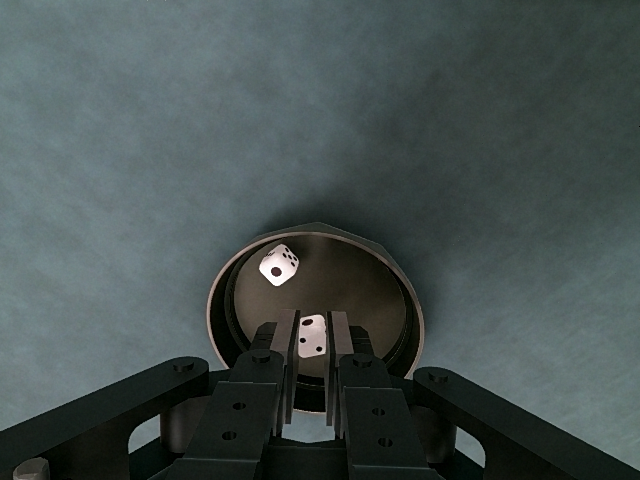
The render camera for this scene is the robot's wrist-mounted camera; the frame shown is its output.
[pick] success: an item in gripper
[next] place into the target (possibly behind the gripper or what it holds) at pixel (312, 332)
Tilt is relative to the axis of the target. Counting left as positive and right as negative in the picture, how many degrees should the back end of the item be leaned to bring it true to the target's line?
6°
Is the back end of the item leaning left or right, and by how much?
Right, 6°
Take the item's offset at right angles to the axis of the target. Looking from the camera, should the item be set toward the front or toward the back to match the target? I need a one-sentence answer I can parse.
It should be set toward the back.
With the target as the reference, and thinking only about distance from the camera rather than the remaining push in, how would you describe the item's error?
Closer to the camera than the target
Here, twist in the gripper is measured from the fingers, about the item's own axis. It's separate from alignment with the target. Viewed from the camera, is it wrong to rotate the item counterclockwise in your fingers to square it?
Yes
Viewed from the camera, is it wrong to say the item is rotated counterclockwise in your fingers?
No
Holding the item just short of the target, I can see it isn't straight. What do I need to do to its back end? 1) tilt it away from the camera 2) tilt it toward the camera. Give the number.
1
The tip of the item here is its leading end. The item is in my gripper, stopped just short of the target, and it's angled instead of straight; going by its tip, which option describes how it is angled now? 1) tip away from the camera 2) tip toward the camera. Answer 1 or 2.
1
